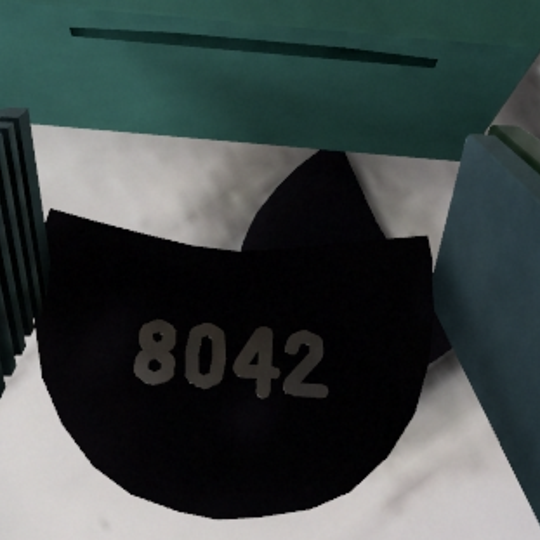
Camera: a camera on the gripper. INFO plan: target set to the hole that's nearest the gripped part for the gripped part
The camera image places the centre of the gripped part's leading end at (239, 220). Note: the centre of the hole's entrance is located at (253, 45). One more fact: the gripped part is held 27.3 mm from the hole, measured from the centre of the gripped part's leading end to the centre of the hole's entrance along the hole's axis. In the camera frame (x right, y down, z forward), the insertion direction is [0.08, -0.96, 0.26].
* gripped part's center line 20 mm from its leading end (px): (228, 359)
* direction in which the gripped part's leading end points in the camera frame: [0.08, -0.96, 0.28]
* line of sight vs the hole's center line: 49°
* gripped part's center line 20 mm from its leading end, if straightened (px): (227, 359)
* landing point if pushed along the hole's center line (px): (254, 55)
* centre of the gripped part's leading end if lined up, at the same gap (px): (238, 214)
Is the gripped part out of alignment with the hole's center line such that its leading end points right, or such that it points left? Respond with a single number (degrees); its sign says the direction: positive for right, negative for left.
0
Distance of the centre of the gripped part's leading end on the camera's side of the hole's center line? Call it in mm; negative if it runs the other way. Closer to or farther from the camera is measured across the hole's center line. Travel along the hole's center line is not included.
-2
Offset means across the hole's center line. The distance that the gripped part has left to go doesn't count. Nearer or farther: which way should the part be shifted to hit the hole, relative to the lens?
Nearer
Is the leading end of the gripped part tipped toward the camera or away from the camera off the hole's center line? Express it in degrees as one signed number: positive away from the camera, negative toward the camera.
1
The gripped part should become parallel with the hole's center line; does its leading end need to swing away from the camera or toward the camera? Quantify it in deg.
1° toward
